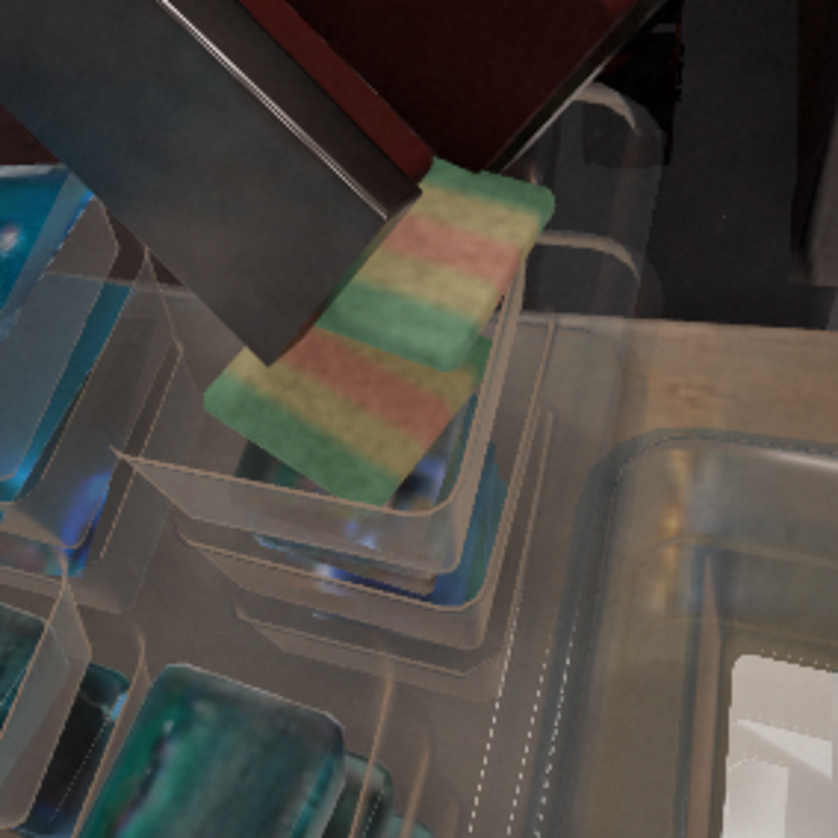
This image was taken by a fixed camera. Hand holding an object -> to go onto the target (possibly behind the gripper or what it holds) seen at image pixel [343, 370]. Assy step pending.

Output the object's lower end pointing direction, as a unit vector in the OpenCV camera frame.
[0.13, 0.68, 0.72]
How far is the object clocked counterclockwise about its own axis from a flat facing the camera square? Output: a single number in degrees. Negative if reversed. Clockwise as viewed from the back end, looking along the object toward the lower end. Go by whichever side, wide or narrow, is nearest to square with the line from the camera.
-27
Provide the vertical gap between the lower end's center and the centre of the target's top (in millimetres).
16.1
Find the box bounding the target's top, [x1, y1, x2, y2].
[194, 251, 502, 511]
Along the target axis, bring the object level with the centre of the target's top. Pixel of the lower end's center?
(410,355)
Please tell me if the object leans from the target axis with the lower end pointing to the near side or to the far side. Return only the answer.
Near side
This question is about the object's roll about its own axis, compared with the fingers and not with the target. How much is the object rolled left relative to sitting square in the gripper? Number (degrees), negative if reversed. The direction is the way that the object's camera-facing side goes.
-13
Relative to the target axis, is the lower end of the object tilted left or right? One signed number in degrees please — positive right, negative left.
-10
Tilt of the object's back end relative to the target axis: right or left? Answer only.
Right
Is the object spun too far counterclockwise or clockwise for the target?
Counterclockwise
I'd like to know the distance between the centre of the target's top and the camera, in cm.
10.6 cm
